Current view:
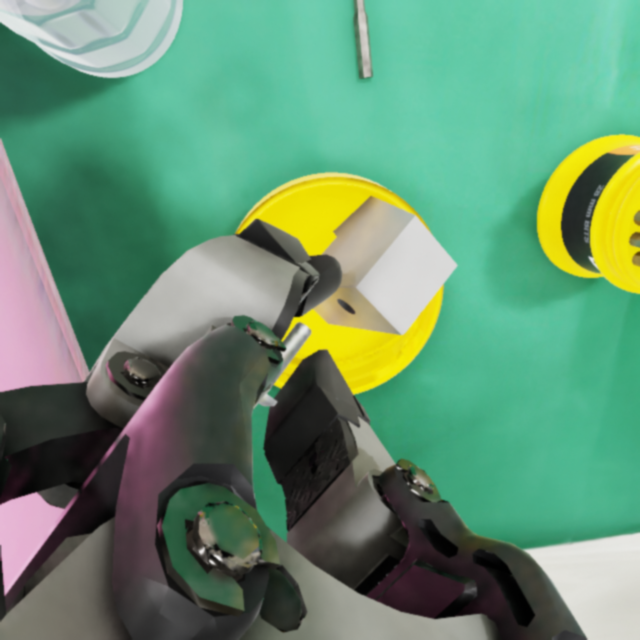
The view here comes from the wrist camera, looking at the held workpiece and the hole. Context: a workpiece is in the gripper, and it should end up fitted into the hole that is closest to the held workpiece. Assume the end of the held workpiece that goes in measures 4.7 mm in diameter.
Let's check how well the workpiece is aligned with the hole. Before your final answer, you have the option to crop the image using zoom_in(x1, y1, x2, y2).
zoom_in(260, 260, 390, 390)
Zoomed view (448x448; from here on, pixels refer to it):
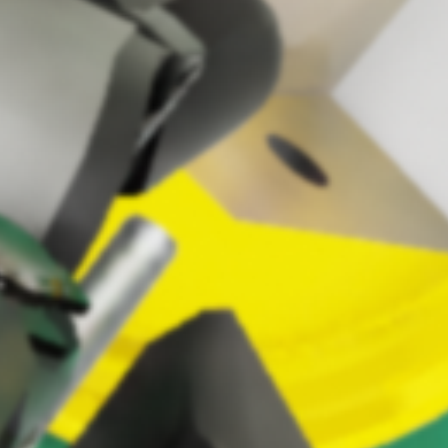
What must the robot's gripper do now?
Swing the workpiece's back end 3° left, pivoting on its leading end. Move the workpiece 5 mm right and 2 mm away from the camera. Then guide it straight in.
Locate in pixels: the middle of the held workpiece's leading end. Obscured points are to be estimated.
(156, 229)
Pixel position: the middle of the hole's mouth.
(297, 160)
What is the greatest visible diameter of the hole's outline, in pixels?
80 px
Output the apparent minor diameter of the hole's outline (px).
22 px
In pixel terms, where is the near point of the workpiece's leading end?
(159, 224)
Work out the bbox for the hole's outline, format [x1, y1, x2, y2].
[265, 133, 329, 187]
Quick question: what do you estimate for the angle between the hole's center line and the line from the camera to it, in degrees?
74°
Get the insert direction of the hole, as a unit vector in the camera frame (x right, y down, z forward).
[0.63, -0.75, 0.21]
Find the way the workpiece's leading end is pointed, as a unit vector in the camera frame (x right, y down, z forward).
[0.58, -0.79, 0.19]
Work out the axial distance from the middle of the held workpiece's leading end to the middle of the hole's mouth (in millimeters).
12 mm
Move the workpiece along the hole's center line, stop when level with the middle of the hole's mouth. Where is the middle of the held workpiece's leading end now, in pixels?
(252, 115)
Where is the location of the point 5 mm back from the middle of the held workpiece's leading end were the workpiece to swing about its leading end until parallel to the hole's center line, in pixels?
(114, 278)
